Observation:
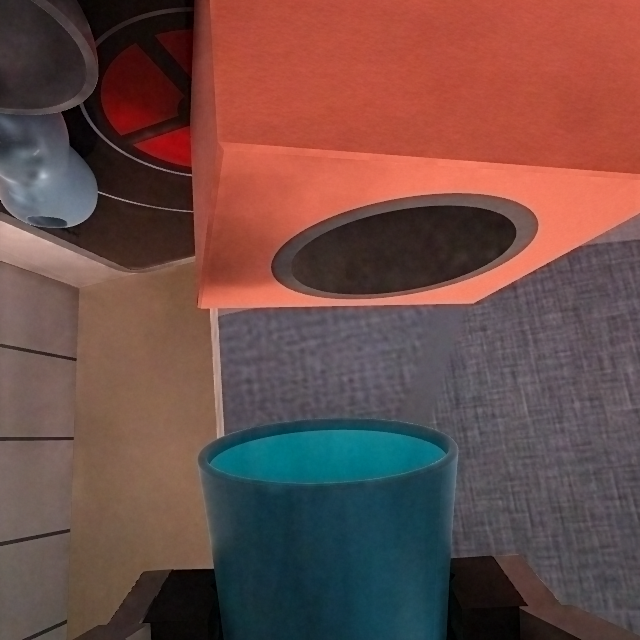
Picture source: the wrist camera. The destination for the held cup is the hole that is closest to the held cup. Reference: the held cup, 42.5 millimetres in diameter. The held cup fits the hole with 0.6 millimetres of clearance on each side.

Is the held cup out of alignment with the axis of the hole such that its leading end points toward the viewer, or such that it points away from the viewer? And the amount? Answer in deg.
14.1° toward
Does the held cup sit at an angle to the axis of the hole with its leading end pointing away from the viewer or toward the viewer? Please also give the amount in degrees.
14.1° toward
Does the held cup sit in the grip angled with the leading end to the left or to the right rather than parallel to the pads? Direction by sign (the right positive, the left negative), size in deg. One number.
0.1
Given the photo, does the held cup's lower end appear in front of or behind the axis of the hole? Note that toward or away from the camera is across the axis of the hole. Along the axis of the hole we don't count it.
in front
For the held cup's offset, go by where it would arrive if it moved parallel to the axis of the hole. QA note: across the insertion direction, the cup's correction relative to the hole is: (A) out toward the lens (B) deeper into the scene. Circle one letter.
B
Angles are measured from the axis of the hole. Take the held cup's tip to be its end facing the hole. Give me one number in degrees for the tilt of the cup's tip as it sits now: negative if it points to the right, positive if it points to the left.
-5.0°
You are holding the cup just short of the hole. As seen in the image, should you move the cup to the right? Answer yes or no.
Yes
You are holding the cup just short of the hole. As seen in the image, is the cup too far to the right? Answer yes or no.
No
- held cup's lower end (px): (327,442)
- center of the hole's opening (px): (400,259)
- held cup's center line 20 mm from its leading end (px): (332,561)
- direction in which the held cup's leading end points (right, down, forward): [-0.04, -1.00, 0.00]
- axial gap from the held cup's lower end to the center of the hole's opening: 33.8 mm
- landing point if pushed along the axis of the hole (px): (307,256)
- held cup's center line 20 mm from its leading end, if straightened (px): (340,572)
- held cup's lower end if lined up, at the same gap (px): (426,432)
